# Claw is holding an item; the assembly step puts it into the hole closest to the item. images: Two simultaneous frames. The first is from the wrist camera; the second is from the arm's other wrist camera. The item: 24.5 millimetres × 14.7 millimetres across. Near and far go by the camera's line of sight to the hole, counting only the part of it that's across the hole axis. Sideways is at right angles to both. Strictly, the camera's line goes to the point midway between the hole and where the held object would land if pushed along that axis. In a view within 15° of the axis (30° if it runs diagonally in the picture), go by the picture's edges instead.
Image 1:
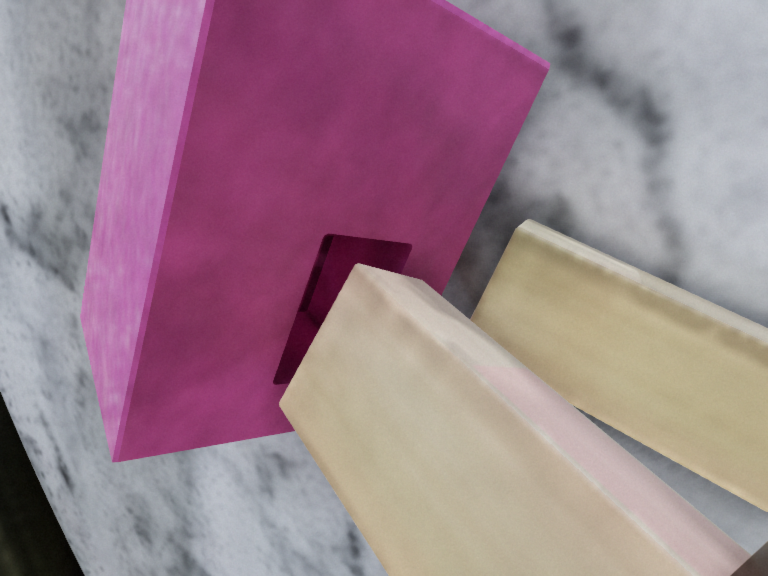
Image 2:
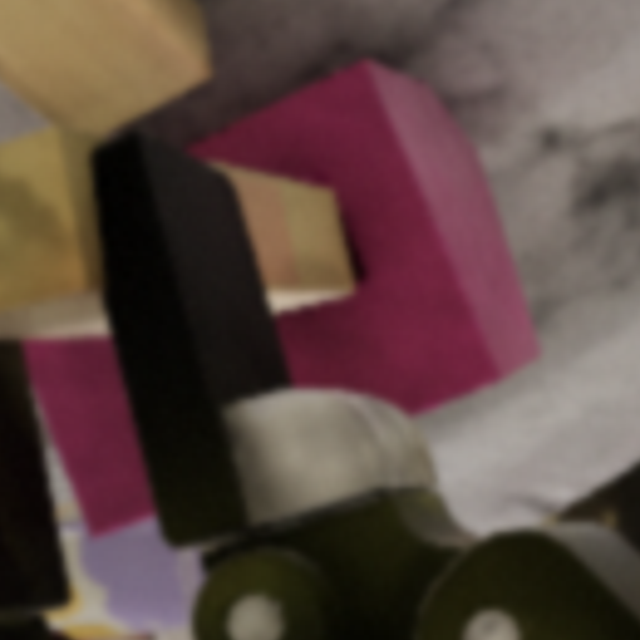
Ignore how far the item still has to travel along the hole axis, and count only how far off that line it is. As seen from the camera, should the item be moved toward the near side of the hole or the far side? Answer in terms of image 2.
far
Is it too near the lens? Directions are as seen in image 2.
Yes
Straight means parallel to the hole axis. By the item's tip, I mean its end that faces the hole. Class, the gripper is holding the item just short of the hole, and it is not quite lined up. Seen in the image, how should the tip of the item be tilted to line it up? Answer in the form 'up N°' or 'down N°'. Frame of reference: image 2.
up 3°
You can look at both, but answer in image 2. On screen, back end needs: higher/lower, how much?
Lower, 3°
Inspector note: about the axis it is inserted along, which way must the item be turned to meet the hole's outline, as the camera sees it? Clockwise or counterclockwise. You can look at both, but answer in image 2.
counterclockwise
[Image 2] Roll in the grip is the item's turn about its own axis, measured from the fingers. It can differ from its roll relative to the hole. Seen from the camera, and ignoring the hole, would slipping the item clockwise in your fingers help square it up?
No
